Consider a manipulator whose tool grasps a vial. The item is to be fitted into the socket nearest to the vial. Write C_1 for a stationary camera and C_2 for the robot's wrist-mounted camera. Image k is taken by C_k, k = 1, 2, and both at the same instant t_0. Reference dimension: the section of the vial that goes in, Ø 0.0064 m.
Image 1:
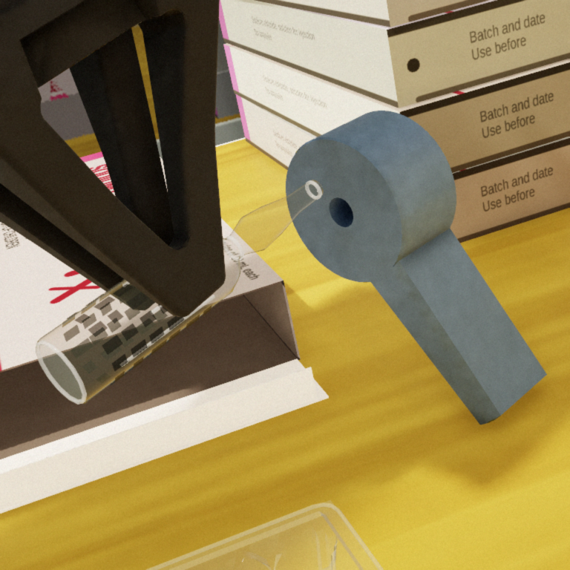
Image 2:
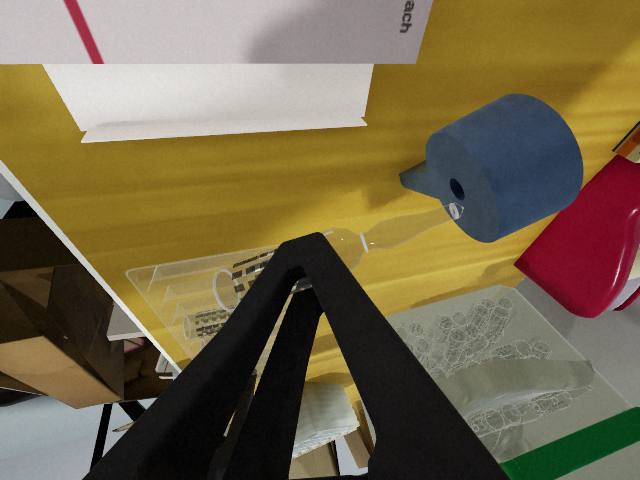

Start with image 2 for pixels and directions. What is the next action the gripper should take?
Swing the vial's tail end 7.0° toward the bottom of the picture and 3.3° nearer to the camera, pivoting on its leading end. Shift the vial 6.1 mm toward the top of the picture and 6.6 mm further from the camera. Then guide it straight in.
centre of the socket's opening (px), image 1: (341, 212)
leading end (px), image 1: (321, 184)
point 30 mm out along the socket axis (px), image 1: (259, 258)
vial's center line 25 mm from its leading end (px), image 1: (253, 233)
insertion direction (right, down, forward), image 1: [0.69, -0.41, 0.60]
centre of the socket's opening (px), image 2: (456, 189)
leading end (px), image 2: (463, 207)
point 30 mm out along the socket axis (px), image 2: (374, 230)
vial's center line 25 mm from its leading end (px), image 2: (384, 235)
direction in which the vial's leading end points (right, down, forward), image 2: [0.93, -0.33, -0.18]
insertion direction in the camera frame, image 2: [0.89, -0.45, -0.11]
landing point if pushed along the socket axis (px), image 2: (474, 202)
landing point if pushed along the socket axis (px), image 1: (330, 179)
